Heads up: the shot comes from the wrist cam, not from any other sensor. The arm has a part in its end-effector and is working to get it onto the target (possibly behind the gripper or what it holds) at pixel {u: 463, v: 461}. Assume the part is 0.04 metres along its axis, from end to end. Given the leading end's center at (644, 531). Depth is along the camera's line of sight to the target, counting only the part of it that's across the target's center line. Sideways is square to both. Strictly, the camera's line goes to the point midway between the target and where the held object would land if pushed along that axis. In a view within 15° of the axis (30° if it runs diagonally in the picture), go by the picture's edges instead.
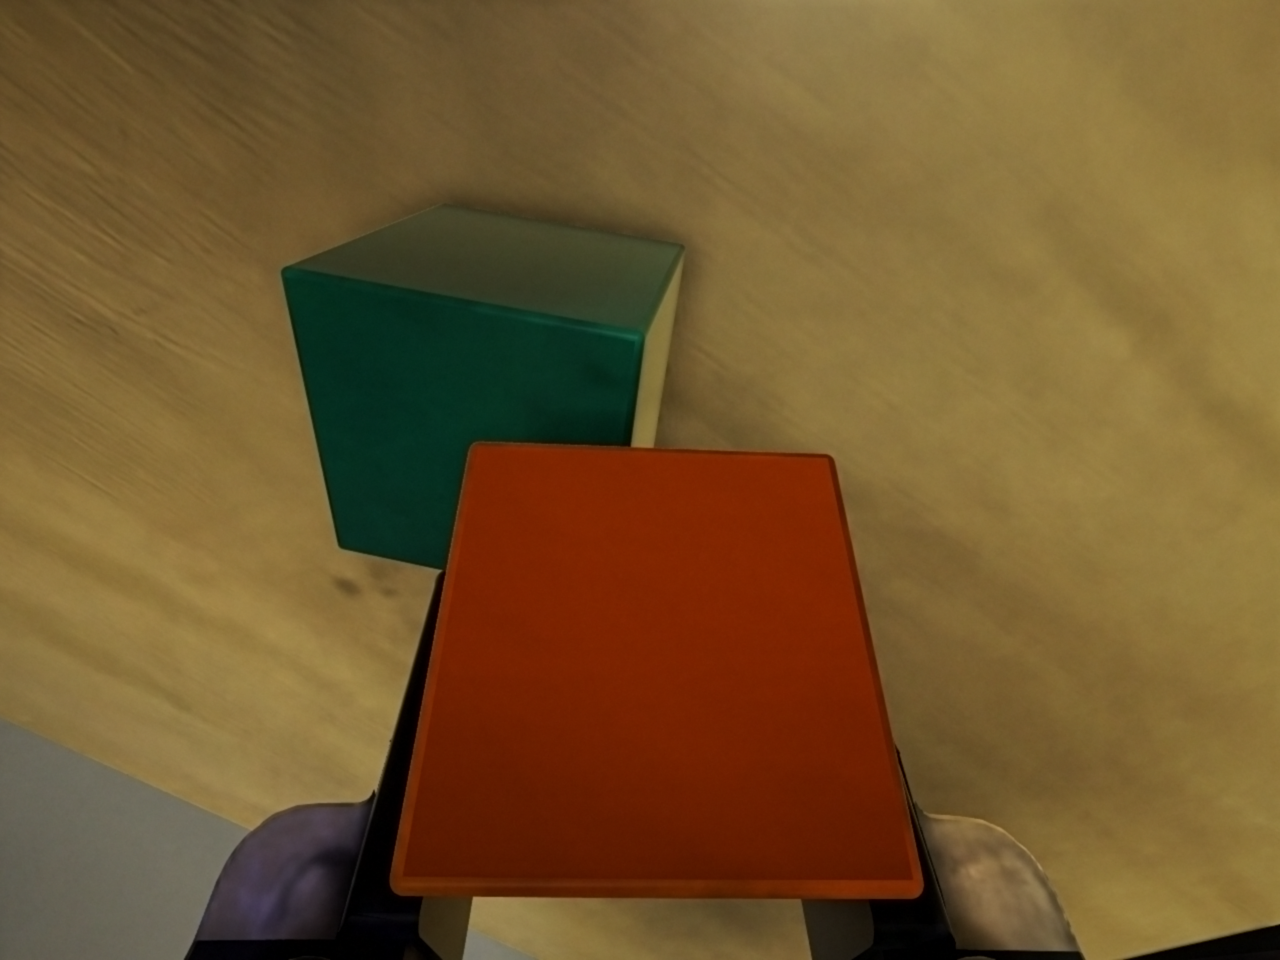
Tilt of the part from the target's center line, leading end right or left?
Left
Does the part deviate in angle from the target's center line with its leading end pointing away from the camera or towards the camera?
Towards
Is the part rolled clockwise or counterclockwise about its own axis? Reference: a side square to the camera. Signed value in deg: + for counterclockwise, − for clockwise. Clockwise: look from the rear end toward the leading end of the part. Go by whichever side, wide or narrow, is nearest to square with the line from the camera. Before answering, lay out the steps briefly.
Across its leading end, its midline runs from (495, 526) to (789, 535)
Square to the camera, that would run from (496, 530) to (791, 531)
So it's rolled about 3° clockwise
Answer: -3
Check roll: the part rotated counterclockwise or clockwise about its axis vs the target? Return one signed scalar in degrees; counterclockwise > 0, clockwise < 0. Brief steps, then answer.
Across its leading end, its midline runs from (495, 526) to (789, 535)
Matched to the target, that would run from (494, 523) to (788, 537)
So it's rolled about 2° counterclockwise
Answer: 2
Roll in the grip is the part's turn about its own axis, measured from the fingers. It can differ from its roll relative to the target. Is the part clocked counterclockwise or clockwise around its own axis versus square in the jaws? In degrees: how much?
0 deg
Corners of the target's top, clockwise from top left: (273, 265), (645, 332), (608, 610), (335, 552)
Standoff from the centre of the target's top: 10.9 mm
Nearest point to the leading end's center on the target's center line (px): (432, 502)
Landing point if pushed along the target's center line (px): (655, 485)
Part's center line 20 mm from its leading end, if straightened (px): (614, 647)
